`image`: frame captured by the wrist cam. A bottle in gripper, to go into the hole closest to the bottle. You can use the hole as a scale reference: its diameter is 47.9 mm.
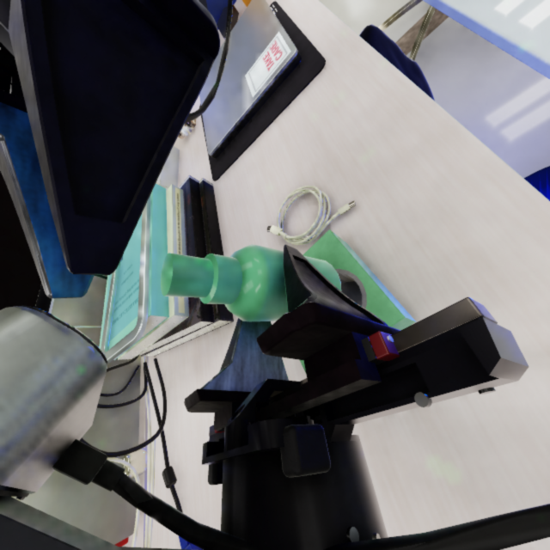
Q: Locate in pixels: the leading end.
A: (317, 289)

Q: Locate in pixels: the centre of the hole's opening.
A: (333, 300)

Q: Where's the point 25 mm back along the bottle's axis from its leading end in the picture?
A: (294, 287)

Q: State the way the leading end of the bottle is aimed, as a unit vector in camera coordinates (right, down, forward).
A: [0.77, 0.11, 0.62]

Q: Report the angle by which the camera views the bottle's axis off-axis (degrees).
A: 41

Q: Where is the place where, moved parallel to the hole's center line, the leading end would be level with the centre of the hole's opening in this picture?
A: (331, 294)

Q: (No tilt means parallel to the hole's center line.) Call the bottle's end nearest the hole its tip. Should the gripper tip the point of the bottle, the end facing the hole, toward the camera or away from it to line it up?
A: Away from it

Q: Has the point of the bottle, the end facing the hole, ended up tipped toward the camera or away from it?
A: Toward the camera

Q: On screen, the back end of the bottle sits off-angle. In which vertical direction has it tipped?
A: Down

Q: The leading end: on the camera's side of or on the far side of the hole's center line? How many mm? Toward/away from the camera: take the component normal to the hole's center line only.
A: 3.7 mm to the far side

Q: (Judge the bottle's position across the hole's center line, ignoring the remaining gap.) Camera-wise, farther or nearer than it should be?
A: Farther
